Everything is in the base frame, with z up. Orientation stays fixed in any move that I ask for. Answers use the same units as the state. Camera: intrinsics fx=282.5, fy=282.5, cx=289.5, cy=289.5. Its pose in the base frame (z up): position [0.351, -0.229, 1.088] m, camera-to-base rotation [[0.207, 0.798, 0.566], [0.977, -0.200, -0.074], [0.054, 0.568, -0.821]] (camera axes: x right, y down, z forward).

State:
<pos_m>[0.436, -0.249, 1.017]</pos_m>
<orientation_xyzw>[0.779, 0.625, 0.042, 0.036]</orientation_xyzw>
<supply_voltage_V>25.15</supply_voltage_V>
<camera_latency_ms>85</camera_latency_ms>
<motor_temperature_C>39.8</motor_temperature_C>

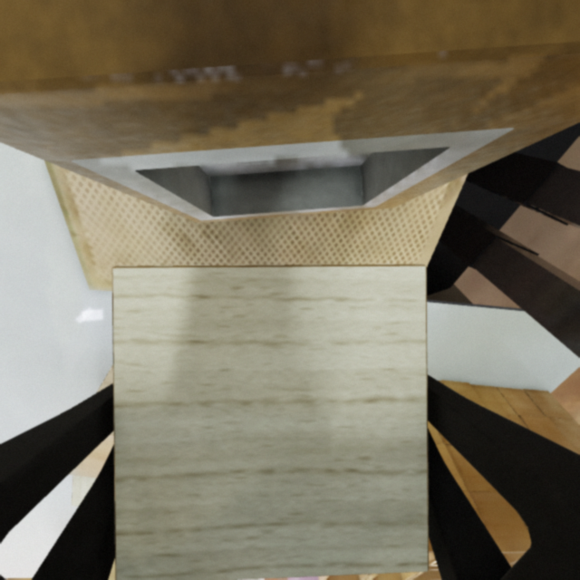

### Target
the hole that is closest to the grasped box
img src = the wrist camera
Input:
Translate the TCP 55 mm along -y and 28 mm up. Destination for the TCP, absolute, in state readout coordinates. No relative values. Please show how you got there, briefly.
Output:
Now at [0.436, -0.249, 1.017]
Move by [0.000, -0.055, 0.028]
x: 0.436 + 0.000 = 0.436
y: -0.249 - 0.055 = -0.304
z: 1.017 + 0.028 = 1.045
So: [0.436, -0.304, 1.045]
